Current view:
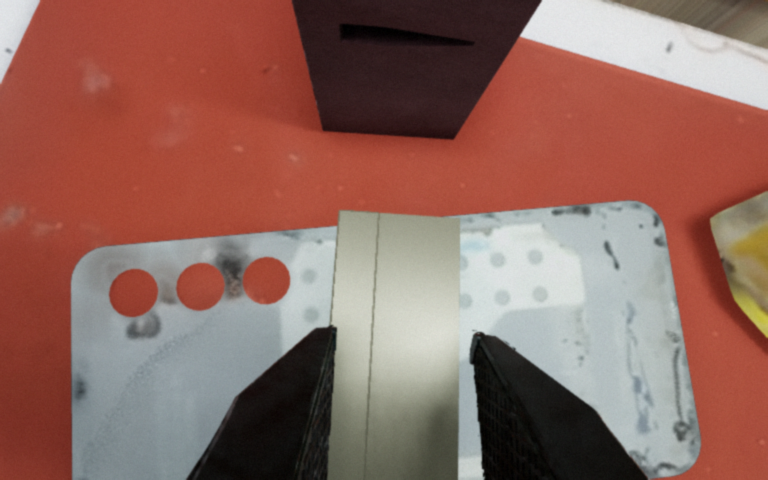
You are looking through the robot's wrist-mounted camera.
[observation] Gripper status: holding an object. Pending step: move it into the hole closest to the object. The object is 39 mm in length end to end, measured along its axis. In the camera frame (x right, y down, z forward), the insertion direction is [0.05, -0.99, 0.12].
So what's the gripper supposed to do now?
Swing the object's back end 7° away from the viewer, pivoting on its leading end. Shift the object 1.6 mm away from the viewer. Then slide it straight in.
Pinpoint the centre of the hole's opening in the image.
(407, 38)
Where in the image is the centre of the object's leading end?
(399, 214)
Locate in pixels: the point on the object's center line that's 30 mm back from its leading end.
(391, 415)
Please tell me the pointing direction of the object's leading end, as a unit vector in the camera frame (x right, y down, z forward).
[0.05, -0.97, 0.23]
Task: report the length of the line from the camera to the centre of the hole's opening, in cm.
7.9 cm
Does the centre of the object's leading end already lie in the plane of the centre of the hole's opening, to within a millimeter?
No
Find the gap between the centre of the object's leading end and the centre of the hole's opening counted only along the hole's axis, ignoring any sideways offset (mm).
31.1 mm
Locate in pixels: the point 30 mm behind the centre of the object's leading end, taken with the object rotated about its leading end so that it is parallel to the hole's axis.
(391, 409)
